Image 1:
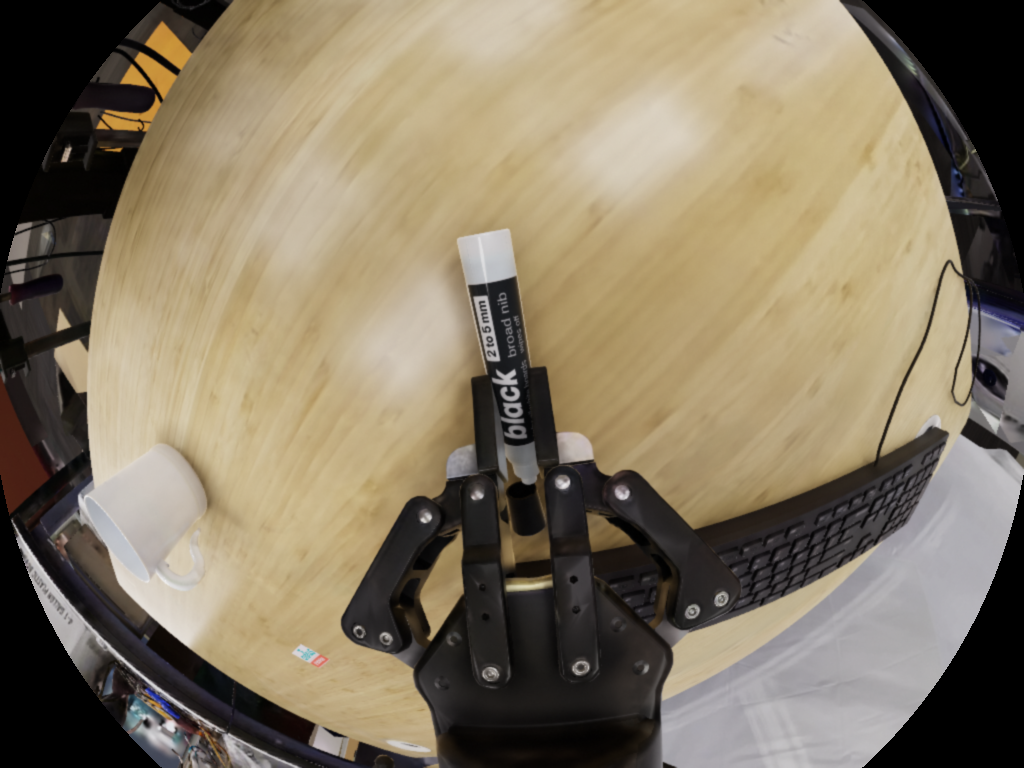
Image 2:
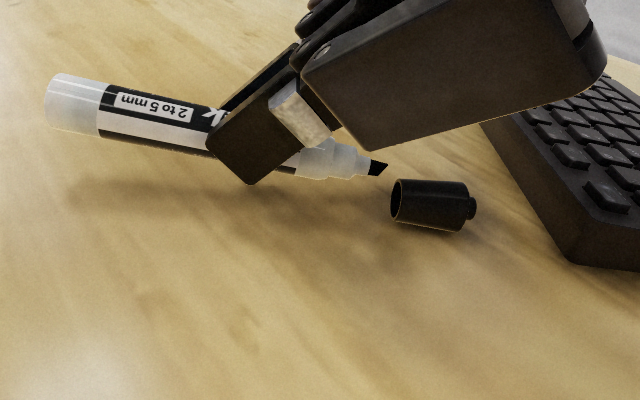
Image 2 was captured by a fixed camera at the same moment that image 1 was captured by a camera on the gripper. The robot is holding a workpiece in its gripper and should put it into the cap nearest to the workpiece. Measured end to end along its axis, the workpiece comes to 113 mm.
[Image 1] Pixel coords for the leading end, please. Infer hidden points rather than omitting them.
(531, 491)
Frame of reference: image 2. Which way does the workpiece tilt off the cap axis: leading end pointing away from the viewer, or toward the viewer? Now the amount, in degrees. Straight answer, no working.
1° away
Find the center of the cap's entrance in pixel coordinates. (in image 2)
(395, 199)
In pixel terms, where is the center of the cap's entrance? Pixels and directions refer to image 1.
(521, 489)
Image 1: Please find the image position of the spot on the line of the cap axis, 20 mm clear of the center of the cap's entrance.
(513, 456)
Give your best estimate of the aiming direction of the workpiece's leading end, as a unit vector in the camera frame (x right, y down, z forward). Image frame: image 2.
[0.97, 0.19, 0.13]
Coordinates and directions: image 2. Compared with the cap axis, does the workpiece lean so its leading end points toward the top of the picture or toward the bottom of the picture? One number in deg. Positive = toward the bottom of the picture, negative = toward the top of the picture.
+5
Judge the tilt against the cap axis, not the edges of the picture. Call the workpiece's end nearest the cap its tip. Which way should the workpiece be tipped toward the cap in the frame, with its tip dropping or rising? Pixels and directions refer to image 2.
rising
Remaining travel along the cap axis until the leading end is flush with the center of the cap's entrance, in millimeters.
4.7 mm
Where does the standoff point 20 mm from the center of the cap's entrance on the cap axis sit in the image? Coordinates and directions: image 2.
(340, 193)
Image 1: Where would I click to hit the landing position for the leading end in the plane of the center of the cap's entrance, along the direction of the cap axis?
(533, 499)
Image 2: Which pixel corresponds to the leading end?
(386, 168)
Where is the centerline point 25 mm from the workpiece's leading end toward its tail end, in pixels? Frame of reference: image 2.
(318, 153)
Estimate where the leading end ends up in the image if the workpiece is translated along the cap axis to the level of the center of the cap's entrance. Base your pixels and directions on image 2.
(399, 169)
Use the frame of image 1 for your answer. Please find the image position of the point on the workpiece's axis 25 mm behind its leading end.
(523, 448)
